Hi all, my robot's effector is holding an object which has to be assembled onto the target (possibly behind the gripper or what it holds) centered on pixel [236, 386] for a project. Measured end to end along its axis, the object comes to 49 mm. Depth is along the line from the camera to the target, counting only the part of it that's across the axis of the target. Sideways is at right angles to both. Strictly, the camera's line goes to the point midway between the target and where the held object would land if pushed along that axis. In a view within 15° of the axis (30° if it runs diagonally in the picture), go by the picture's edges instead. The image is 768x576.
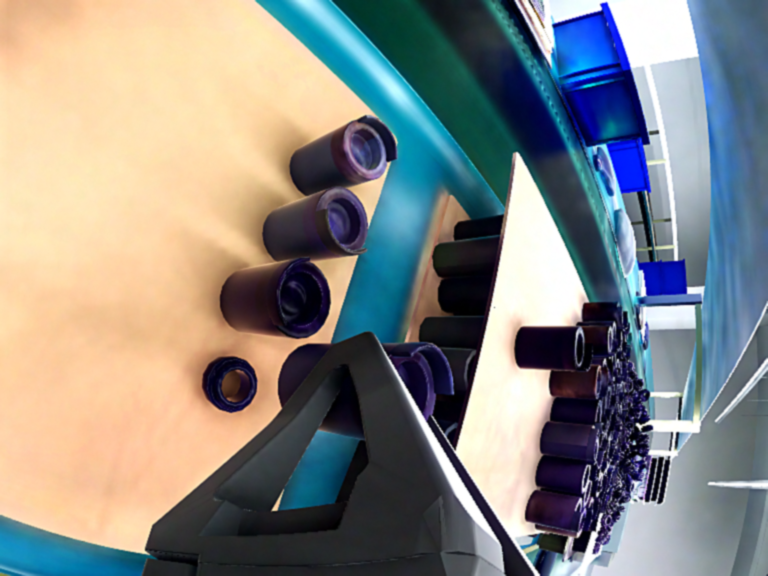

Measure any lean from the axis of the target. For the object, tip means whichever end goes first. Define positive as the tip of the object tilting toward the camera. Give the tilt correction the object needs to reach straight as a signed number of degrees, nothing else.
-2

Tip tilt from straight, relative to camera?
2° toward the camera.

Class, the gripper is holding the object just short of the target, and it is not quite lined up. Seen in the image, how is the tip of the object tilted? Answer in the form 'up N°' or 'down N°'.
down 4°

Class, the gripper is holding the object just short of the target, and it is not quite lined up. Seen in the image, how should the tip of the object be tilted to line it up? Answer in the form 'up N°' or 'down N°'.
up 4°

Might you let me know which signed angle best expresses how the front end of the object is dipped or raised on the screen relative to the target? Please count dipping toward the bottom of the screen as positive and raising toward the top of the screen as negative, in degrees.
+4°

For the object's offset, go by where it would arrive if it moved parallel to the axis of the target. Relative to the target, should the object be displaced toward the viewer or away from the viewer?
Toward the viewer

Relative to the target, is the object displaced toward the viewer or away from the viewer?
Away from the viewer

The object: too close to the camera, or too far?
Too far

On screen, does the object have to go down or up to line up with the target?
Down
